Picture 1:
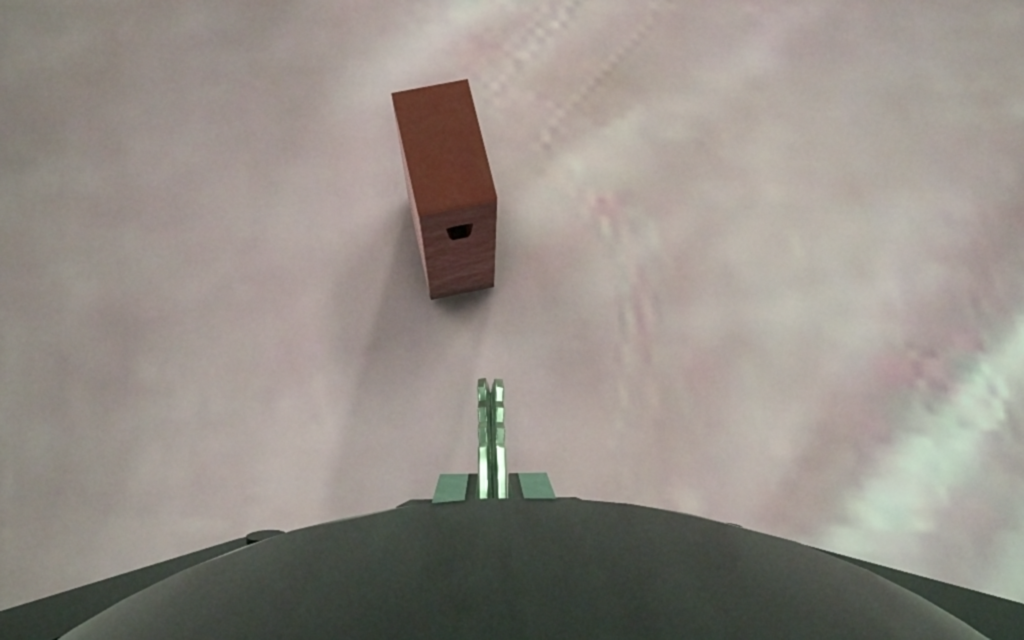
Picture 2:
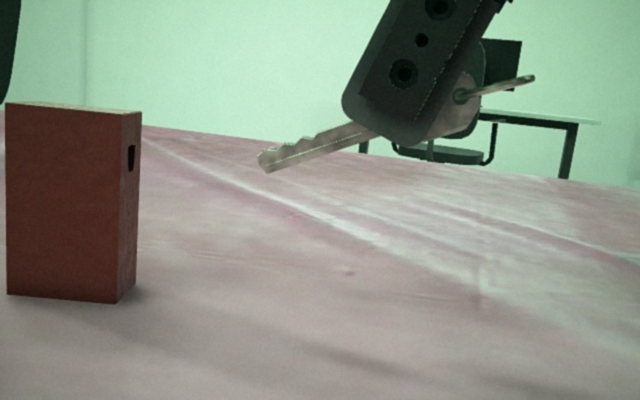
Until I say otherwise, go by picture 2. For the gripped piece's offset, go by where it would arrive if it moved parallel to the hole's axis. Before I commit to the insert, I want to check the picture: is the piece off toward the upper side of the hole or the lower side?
It's off toward the upper side in the picture.
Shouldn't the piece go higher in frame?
No
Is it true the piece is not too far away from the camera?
Yes
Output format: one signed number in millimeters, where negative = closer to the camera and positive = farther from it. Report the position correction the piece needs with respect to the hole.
1.5
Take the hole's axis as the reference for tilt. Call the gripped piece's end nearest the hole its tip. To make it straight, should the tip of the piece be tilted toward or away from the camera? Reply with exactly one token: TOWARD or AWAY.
TOWARD
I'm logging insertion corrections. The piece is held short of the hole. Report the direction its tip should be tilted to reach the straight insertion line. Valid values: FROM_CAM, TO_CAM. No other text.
TO_CAM
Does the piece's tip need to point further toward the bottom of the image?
No
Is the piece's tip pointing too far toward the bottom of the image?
Yes
